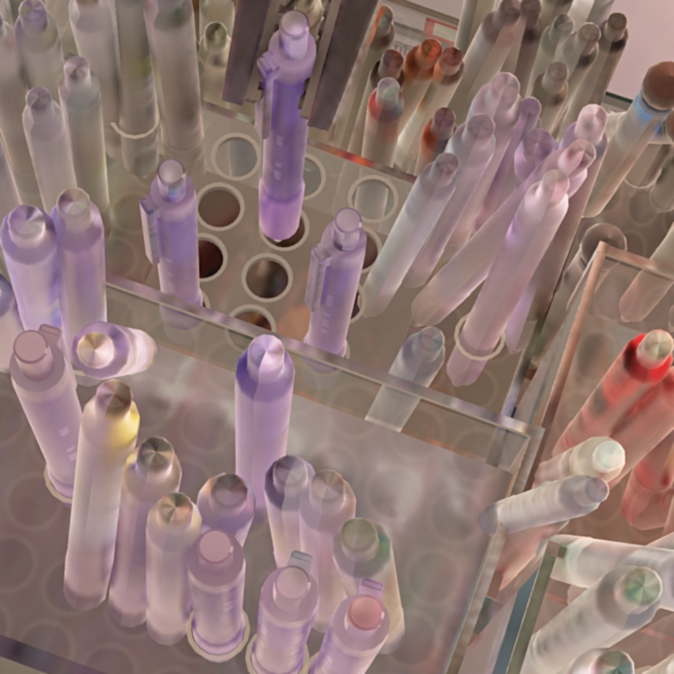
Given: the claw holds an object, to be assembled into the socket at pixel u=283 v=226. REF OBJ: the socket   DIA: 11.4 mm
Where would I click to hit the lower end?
[277, 239]
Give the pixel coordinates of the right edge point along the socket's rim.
[305, 228]
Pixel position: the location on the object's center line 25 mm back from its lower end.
[279, 210]
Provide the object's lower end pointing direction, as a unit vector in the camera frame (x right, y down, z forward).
[-0.05, 0.25, 0.97]
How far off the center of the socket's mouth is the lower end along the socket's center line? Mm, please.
5 mm
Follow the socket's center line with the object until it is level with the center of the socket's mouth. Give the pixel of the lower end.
[277, 244]
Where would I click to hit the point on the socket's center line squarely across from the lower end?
[284, 221]
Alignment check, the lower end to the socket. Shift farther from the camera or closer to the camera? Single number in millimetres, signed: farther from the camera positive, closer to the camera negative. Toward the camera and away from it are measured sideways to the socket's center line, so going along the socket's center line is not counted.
+5
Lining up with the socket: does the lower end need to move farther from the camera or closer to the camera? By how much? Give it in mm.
5 mm farther
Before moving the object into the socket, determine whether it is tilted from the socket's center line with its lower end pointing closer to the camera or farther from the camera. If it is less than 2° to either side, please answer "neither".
neither
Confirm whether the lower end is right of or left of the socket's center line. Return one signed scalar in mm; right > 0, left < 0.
-1
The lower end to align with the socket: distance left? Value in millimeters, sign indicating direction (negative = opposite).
-1
